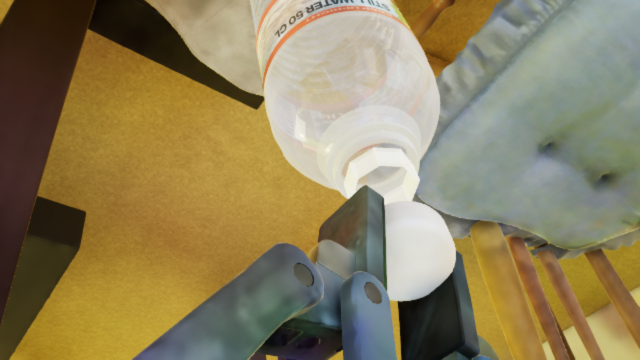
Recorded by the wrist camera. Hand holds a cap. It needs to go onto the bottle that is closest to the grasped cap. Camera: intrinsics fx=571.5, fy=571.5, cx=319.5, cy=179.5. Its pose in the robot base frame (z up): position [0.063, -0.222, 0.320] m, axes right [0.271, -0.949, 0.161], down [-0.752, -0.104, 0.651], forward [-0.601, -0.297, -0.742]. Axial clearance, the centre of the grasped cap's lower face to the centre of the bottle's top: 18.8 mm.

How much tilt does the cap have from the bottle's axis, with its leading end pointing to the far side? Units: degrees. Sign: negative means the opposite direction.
15
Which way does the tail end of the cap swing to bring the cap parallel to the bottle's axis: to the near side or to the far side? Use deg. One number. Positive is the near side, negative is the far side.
-15
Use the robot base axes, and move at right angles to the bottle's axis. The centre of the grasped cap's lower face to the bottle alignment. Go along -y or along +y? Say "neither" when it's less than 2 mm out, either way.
neither
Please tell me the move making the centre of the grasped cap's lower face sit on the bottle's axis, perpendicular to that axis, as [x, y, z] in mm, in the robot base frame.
[3.8, 1.6, 0.0]
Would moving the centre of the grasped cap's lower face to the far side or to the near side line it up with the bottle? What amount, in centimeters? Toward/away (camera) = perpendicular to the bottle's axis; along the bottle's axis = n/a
0.40 cm to the near side
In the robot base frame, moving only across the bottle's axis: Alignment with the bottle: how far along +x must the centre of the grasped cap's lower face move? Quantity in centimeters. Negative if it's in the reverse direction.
0.38
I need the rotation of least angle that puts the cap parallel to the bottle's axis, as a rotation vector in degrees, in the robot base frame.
[9, -12, 0]
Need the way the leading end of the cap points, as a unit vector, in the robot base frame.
[-0.21, -0.15, -0.97]
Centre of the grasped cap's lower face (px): (400, 242)
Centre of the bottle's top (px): (383, 189)
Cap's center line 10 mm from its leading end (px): (407, 262)
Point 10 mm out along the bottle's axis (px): (392, 211)
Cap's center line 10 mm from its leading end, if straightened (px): (409, 268)
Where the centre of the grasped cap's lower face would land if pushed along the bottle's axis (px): (384, 198)
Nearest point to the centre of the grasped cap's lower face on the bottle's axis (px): (400, 233)
